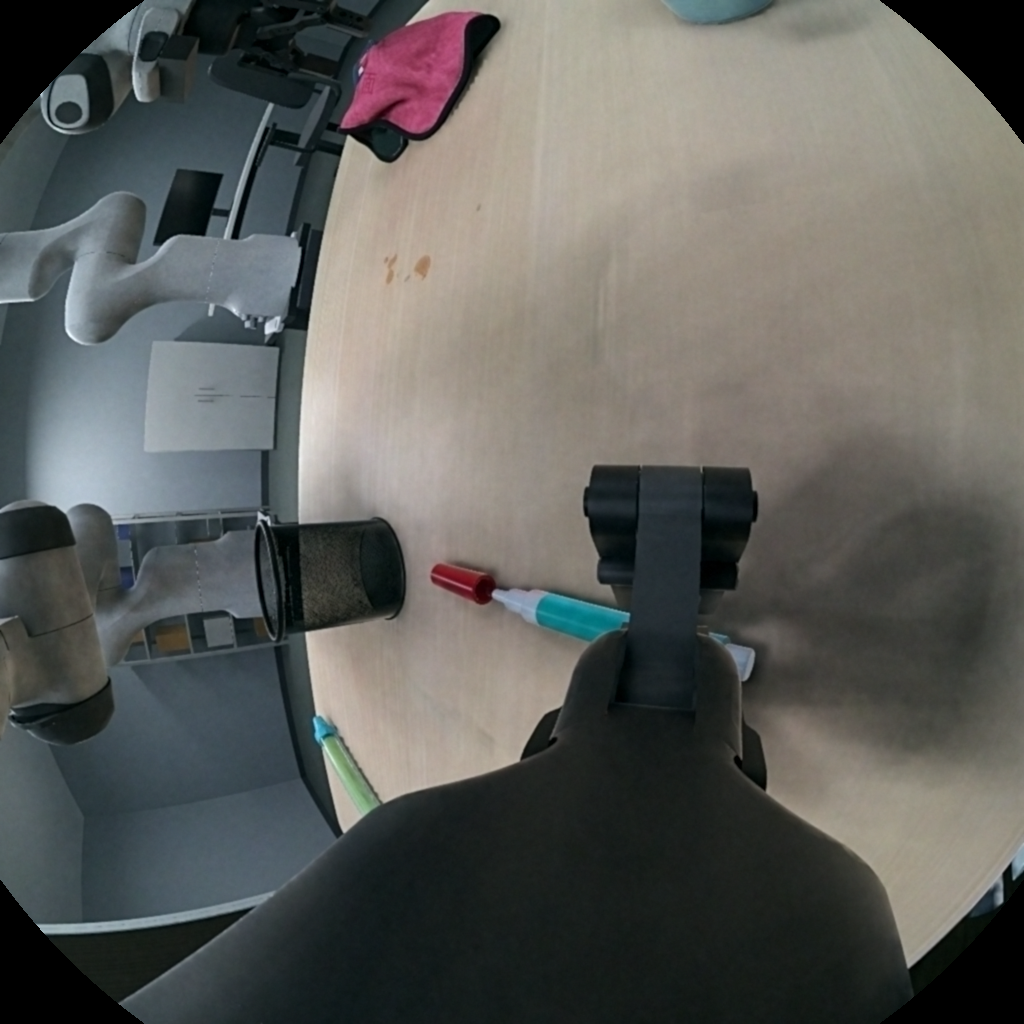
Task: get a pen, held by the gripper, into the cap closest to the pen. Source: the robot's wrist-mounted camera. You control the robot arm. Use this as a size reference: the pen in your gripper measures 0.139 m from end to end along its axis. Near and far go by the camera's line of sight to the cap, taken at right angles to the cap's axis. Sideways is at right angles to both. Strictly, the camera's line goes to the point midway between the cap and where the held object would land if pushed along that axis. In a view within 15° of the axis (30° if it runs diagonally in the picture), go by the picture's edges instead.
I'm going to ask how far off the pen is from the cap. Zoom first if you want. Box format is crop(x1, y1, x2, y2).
crop(450, 510, 550, 610)
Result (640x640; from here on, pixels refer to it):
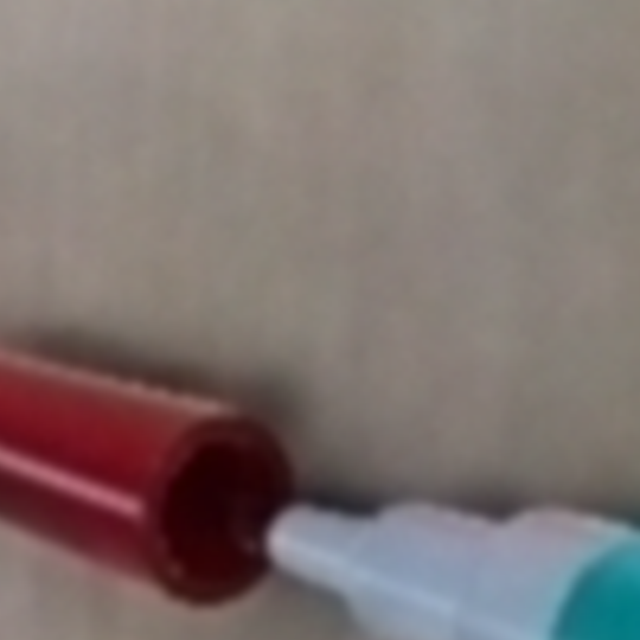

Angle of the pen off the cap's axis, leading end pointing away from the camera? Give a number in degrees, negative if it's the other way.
0.7

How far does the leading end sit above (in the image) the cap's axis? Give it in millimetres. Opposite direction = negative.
0

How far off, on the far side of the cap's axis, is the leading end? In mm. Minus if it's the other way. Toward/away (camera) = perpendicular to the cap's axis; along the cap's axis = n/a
2

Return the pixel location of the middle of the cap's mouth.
[222, 511]

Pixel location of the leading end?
[238, 519]

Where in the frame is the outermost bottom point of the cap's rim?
[198, 583]

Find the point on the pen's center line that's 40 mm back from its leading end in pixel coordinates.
[586, 630]

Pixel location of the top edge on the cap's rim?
[246, 440]

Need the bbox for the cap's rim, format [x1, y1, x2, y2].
[163, 438, 278, 584]

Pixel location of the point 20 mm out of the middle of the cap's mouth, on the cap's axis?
[385, 566]

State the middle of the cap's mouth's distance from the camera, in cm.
23.0 cm

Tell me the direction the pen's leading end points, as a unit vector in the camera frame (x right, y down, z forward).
[-0.67, -0.07, 0.74]

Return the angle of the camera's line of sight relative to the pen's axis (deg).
41.3 deg

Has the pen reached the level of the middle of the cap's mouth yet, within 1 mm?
yes

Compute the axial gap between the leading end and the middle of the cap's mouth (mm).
0 mm

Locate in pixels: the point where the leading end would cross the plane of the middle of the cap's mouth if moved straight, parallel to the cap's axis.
[237, 519]
